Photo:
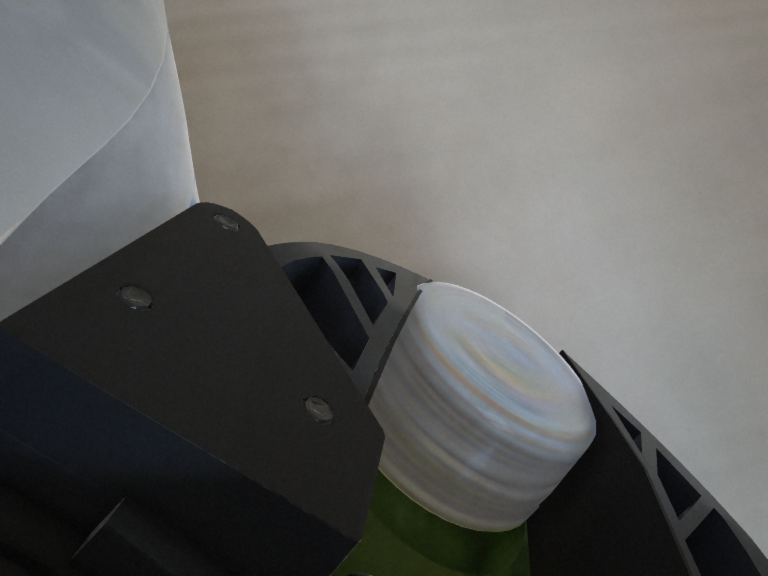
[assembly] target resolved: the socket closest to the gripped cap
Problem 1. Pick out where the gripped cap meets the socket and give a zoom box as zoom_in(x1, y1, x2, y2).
zoom_in(260, 236, 600, 576)
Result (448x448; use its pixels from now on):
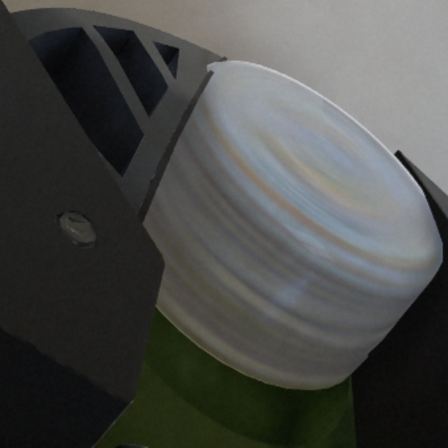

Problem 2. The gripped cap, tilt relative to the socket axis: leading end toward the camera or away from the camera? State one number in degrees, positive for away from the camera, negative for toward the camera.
0.4

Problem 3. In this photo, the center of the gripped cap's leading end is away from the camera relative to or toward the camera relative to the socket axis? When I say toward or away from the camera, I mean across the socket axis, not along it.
Away

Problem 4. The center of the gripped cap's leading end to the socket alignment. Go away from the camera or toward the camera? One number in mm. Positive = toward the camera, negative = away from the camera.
1.9

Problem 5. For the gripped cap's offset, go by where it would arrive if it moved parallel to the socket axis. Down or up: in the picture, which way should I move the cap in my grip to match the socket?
down

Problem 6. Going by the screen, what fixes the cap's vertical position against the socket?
Bring it lower

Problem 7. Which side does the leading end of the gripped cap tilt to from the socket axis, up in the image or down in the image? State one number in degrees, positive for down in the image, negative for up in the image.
4.5

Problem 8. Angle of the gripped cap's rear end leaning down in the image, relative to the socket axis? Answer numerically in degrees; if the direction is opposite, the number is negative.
-4.5
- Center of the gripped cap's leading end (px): (235, 261)
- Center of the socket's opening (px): (222, 289)
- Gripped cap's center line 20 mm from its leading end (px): (322, 157)
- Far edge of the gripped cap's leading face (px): (283, 214)
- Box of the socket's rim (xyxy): [85, 165, 348, 446]
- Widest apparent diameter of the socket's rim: 339 px
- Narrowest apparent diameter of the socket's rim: 181 px
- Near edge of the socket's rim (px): (147, 364)
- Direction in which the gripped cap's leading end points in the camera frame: [-0.52, 0.75, 0.40]
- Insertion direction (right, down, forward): [-0.58, 0.70, 0.41]
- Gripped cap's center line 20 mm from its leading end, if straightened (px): (331, 165)
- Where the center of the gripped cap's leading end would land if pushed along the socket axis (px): (220, 275)
